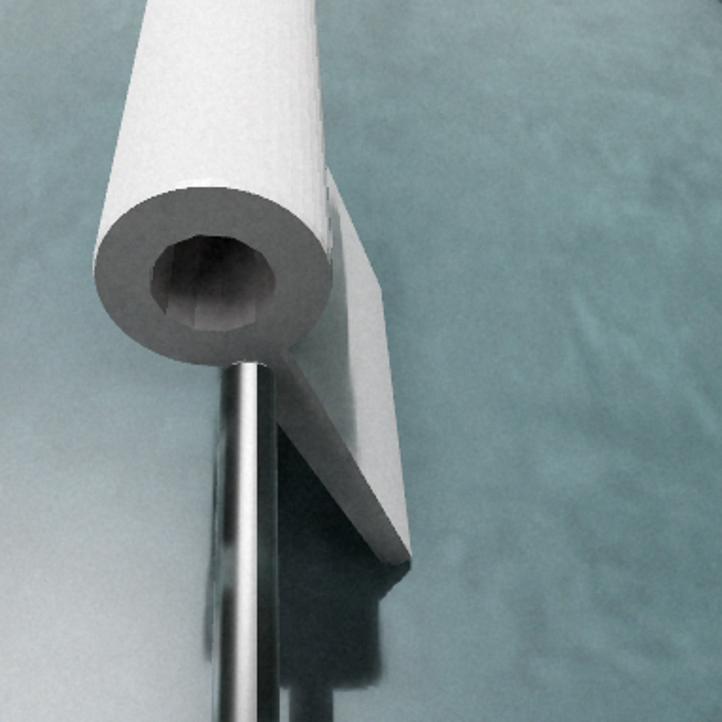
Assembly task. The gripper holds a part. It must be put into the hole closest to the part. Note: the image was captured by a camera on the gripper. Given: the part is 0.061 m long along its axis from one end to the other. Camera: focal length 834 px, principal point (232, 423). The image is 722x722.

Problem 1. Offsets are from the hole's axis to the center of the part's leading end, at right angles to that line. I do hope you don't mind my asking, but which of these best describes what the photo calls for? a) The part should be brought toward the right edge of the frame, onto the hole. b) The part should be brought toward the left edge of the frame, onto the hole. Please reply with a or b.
b

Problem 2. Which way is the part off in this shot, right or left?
It's off to the right.

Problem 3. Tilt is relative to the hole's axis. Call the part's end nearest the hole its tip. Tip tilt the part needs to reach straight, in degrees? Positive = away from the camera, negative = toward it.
+10°

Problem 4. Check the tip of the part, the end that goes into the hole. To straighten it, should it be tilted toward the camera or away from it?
Away from it

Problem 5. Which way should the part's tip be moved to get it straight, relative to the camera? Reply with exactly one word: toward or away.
away

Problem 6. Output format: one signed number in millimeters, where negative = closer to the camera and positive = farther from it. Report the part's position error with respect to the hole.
5

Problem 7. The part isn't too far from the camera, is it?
Yes, it is.

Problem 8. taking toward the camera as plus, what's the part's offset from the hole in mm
-5 mm
